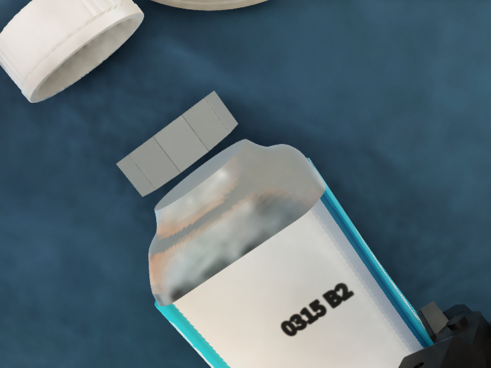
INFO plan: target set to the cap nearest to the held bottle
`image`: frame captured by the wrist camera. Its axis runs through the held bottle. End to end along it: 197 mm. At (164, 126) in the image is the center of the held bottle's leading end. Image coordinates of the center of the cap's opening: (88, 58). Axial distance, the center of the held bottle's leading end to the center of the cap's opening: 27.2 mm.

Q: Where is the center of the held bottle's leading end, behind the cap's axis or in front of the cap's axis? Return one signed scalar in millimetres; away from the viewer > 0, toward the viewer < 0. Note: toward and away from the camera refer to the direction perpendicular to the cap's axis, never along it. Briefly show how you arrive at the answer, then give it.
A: Leading end at (164, 126), cap at (88, 58)
Gap along the axis ≈ 27.2 mm
Pushed straight in, it lands at (98, 45)
Its miss has a component of 4.5 px toward the viewer
Scale that way ≈ 0.69 px/mm
Offset = 4.5 / 0.69 = 6.5 mm
Answer: -6.5
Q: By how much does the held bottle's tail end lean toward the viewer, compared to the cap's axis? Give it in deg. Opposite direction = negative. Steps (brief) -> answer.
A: If it were straight, the held bottle would be seen about 91° from end-on
It's seen about 90° from end-on
Its tail end leans 91 - 90 = 1° toward the viewer, so its leading end points away from the viewer
Answer: 1
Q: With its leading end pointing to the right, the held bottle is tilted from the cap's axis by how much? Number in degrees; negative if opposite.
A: 1
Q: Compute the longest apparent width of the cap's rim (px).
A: 128
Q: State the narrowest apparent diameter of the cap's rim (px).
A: 23
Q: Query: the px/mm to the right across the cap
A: 3.6
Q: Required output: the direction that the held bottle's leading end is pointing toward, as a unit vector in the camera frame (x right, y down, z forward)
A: [-0.59, -0.78, -0.20]
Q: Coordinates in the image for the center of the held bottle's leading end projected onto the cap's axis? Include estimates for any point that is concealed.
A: (152, 136)
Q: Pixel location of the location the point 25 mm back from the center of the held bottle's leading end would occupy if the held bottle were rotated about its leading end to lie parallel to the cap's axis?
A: (220, 195)
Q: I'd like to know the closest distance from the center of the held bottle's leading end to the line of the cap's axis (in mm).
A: 7.9
